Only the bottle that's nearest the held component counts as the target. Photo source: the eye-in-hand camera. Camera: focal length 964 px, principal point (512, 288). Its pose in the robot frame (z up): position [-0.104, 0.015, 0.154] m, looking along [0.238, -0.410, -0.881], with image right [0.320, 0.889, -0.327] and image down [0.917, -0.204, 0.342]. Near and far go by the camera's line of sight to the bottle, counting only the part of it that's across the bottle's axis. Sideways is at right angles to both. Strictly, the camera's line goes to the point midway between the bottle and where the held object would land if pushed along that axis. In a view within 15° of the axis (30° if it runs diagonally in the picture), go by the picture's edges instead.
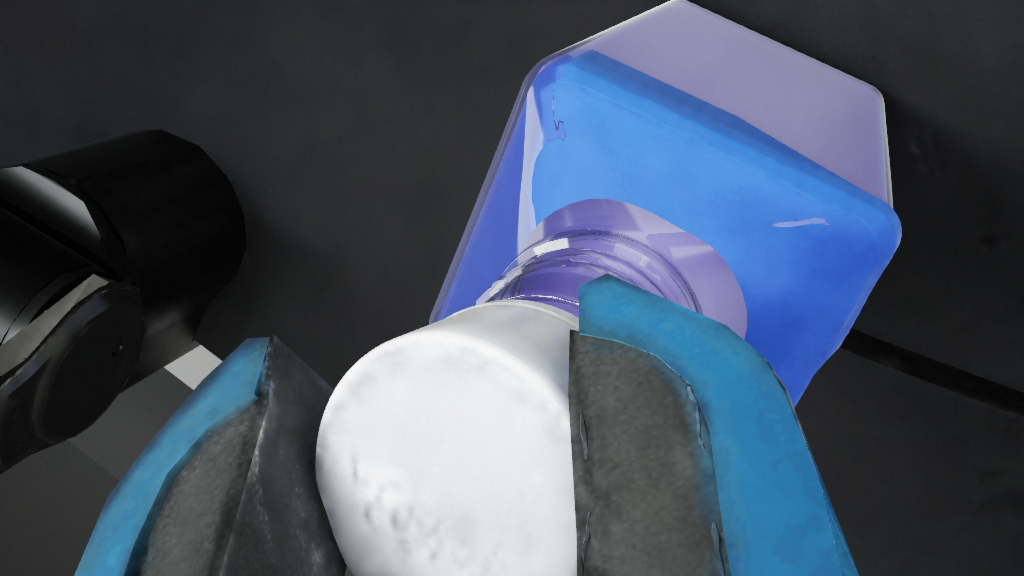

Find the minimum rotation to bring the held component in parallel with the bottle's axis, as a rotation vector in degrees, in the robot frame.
[-1, 13, 0]
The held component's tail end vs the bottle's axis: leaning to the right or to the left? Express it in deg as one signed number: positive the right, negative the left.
-11
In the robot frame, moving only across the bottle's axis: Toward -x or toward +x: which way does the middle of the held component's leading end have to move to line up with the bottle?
-x
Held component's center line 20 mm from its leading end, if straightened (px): (469, 516)
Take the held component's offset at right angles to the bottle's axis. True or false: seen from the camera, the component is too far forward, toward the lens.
False
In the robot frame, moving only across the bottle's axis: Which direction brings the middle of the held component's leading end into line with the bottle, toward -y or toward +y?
+y
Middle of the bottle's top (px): (548, 393)
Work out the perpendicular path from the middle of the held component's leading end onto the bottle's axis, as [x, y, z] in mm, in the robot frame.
[-2.1, 1.8, 0.0]
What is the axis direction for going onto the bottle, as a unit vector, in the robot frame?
[0.00, 0.00, -1.00]
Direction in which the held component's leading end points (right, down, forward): [0.41, -0.12, 0.90]
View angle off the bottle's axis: 32°
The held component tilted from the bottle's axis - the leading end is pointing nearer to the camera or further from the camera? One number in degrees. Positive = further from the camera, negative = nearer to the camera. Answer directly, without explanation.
8
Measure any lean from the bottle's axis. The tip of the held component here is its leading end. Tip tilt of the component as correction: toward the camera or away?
As correction, the tip should be tilted 8° toward the camera.
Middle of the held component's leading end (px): (520, 439)
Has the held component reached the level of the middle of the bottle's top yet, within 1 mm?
No
